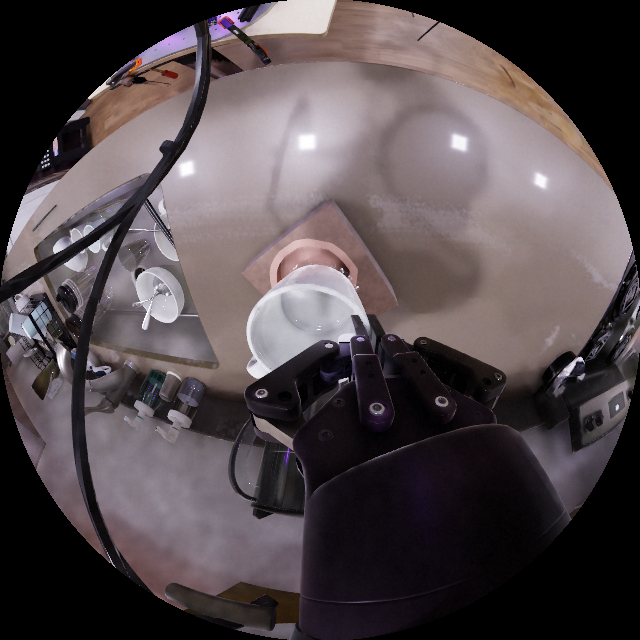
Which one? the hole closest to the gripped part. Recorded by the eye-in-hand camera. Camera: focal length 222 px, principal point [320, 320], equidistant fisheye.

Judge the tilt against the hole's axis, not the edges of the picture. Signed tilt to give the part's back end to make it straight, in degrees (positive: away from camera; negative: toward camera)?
+8°
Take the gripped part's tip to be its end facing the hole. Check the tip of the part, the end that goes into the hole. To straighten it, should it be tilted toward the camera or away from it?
Toward the camera
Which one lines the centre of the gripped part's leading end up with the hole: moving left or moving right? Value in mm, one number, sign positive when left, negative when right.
8
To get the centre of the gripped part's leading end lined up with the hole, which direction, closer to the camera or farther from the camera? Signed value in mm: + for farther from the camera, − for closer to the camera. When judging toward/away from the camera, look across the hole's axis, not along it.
0
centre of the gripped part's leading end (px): [317, 300]
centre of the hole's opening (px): [312, 281]
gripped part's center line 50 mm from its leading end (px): [311, 329]
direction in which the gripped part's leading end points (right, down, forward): [0.08, -0.52, 0.85]
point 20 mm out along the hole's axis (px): [310, 291]
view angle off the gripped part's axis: 27°
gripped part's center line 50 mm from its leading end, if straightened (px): [312, 336]
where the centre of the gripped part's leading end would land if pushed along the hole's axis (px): [320, 283]
